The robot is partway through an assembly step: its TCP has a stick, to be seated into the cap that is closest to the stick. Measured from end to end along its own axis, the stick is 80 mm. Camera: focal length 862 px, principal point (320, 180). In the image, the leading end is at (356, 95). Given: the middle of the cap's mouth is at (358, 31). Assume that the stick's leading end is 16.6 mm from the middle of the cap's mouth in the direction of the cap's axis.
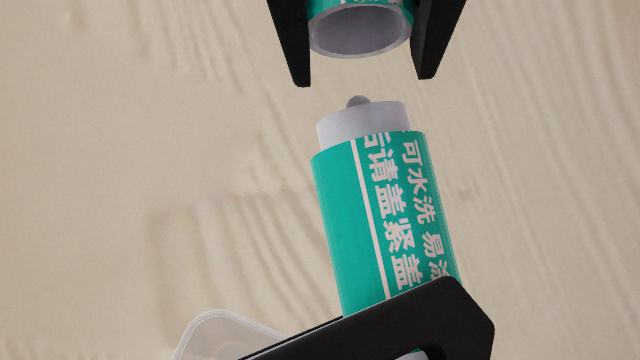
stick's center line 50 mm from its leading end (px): (409, 326)
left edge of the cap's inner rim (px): (311, 36)
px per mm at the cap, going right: 4.5
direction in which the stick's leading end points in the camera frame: [-0.21, -0.96, 0.19]
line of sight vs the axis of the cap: 60.3 deg
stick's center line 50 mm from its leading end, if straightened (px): (381, 326)
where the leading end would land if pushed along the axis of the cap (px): (349, 28)
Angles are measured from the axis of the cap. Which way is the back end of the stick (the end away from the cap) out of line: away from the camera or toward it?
Away from the camera
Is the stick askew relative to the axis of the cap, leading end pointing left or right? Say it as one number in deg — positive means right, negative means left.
-6.4
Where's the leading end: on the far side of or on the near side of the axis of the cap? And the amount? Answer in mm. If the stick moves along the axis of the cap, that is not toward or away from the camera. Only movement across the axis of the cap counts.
near side, 2 mm
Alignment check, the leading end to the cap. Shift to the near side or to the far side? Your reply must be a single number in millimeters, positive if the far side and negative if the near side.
2
